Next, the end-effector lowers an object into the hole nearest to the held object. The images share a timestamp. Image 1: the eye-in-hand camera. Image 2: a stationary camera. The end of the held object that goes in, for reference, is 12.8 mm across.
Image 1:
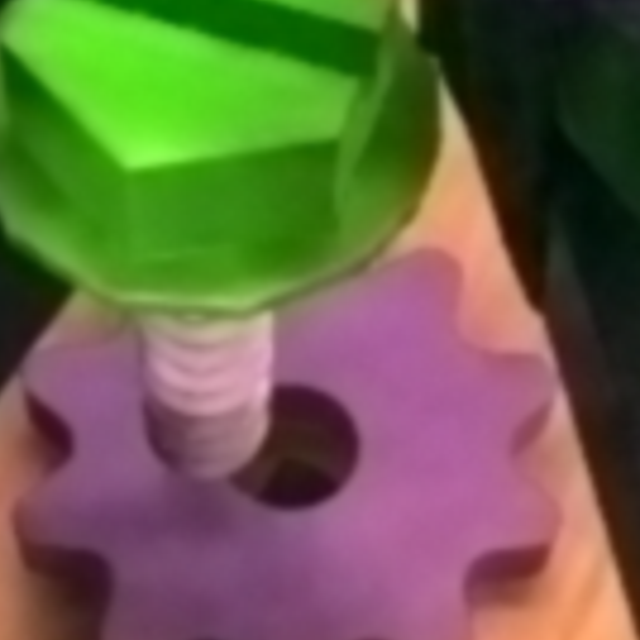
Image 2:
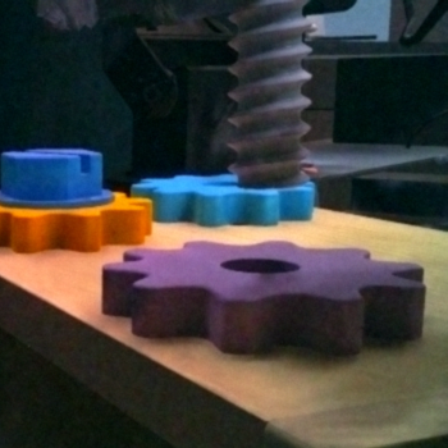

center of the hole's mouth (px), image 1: (289, 445)
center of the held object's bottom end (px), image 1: (206, 427)
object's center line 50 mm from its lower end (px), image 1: (203, 99)
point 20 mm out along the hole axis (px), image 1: (295, 350)
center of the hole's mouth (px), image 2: (259, 265)
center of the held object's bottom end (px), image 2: (272, 187)
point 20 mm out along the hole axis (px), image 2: (264, 150)
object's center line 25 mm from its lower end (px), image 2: (274, 28)
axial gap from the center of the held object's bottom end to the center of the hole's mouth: 1.5 cm
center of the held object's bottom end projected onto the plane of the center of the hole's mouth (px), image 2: (268, 276)
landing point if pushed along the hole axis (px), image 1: (206, 493)

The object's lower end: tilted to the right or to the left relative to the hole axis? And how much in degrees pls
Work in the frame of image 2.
right, 2 degrees

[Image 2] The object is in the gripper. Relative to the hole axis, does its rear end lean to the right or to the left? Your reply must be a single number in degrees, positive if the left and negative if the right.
2

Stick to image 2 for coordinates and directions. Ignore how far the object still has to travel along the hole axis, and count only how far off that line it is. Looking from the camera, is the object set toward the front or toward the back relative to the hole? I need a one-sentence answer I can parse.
It is set toward the front.

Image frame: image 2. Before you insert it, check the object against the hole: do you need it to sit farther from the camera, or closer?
Farther

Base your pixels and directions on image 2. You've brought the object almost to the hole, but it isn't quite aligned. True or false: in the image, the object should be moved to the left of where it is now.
True

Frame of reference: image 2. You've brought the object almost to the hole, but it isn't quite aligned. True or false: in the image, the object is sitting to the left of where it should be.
False
